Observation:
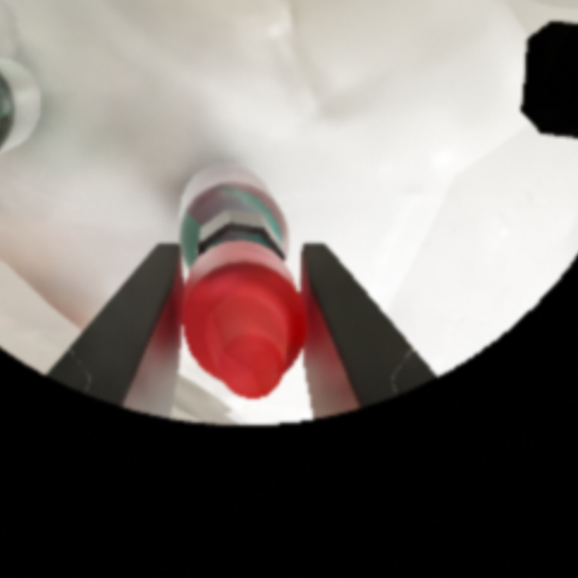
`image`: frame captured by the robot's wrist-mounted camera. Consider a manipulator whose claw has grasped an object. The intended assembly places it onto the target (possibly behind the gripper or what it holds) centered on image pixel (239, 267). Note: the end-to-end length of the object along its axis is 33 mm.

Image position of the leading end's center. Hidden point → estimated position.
[240, 298]
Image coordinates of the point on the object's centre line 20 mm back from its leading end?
[242, 336]
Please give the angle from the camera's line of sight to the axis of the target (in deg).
15.5
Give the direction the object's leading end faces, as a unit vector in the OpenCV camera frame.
[0.04, -0.28, 0.96]
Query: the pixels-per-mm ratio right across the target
5.5
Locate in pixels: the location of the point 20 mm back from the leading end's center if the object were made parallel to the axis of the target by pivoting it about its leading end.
[244, 338]
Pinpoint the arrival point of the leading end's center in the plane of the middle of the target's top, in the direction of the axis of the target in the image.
[240, 294]
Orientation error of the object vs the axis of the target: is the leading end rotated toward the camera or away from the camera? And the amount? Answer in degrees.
1.1° away
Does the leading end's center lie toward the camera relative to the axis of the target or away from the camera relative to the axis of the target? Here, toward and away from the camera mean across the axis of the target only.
away
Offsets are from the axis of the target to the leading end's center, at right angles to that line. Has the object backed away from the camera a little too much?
Yes
